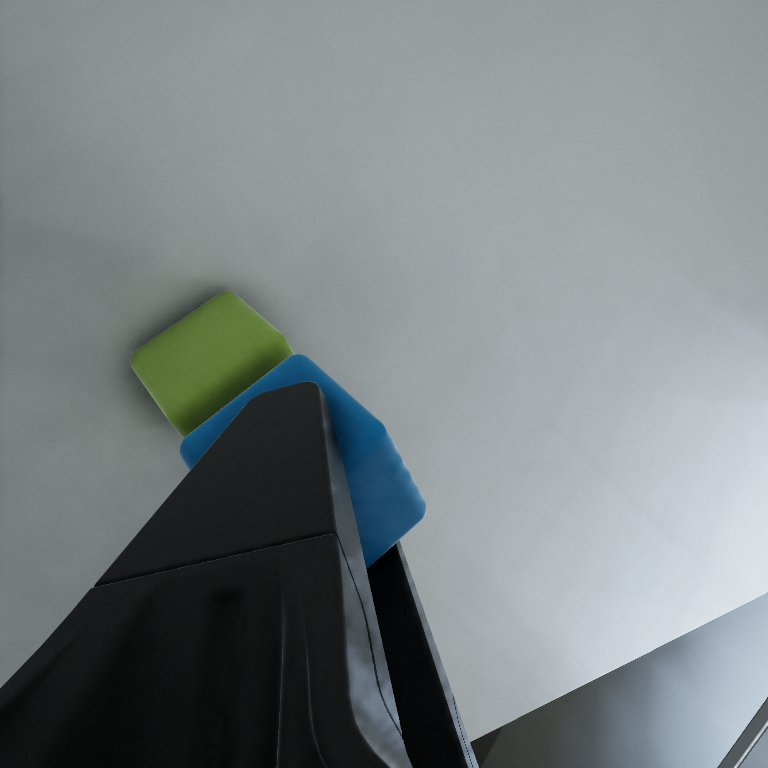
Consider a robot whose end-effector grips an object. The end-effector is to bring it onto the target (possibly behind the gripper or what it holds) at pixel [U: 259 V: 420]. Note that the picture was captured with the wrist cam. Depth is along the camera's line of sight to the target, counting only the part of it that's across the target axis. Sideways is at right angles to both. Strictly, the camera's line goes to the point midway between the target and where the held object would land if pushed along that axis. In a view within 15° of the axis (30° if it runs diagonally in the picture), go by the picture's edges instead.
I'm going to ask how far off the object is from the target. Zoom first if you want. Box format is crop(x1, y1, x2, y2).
crop(60, 280, 380, 600)
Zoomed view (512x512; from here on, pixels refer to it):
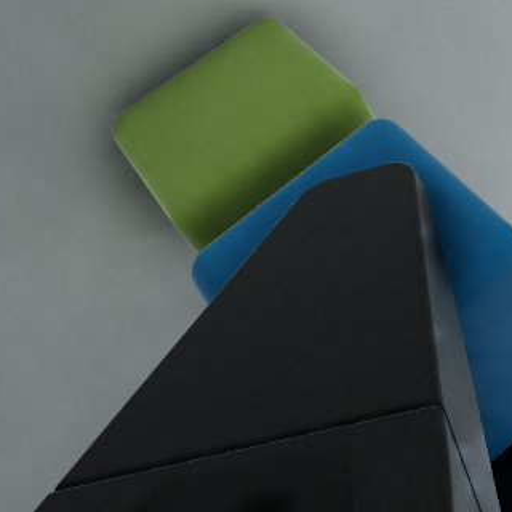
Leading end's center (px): (335, 250)
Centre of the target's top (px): (319, 224)
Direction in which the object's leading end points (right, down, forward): [-0.57, -0.47, 0.67]
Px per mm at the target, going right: 8.4
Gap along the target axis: 11 mm
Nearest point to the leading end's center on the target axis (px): (362, 273)
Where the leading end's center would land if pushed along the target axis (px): (292, 201)
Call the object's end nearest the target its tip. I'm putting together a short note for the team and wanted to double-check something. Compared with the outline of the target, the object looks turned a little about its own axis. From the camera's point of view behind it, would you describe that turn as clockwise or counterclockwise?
Counterclockwise
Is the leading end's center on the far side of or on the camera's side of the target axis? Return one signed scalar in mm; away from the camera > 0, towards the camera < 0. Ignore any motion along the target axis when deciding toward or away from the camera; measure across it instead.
-5
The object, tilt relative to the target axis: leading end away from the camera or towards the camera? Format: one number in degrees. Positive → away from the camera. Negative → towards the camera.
-1
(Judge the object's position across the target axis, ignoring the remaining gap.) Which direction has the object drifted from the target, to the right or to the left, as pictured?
It has drifted to the left.
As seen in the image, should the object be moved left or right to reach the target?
Right
